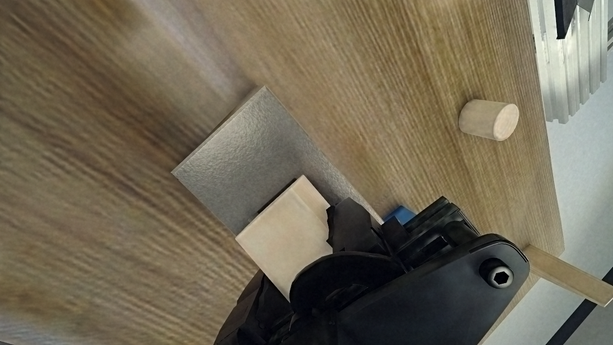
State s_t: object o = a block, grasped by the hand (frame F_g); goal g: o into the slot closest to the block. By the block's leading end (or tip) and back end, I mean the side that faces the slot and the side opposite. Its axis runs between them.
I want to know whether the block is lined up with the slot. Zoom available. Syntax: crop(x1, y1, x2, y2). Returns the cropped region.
crop(220, 75, 490, 345)
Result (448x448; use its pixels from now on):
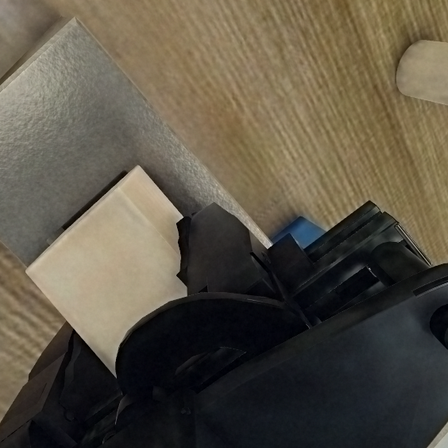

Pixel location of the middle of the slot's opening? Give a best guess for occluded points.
[156, 280]

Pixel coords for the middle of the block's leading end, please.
[171, 282]

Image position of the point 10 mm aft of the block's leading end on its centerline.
[167, 297]

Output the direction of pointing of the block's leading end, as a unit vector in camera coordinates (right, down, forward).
[0.15, -0.13, 0.98]

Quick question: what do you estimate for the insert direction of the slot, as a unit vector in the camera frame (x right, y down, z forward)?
[-0.05, -0.23, 0.97]

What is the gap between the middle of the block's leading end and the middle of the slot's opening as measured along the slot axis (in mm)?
7.2 mm

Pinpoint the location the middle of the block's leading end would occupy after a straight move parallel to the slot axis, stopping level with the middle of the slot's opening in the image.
[168, 270]

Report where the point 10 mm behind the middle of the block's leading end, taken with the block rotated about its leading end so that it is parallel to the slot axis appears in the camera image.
[175, 300]

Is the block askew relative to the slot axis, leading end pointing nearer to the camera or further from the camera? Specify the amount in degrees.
Further, 7.3°

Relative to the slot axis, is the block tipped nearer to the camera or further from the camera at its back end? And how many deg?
Nearer, 7.3°

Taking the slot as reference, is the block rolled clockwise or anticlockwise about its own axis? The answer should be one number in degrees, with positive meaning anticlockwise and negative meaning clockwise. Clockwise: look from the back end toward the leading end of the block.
0.6

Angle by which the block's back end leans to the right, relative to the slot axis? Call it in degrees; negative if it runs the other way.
-10.2

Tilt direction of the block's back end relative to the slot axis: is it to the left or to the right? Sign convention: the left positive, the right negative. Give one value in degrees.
10.2

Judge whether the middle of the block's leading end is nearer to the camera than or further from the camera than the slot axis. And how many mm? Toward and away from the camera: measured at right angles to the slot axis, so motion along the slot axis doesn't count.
Nearer, 2.6 mm

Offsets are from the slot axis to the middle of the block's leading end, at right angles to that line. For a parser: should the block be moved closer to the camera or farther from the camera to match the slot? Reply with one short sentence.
It should be moved farther from the camera.

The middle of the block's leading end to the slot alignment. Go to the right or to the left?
Left

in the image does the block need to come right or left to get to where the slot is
left
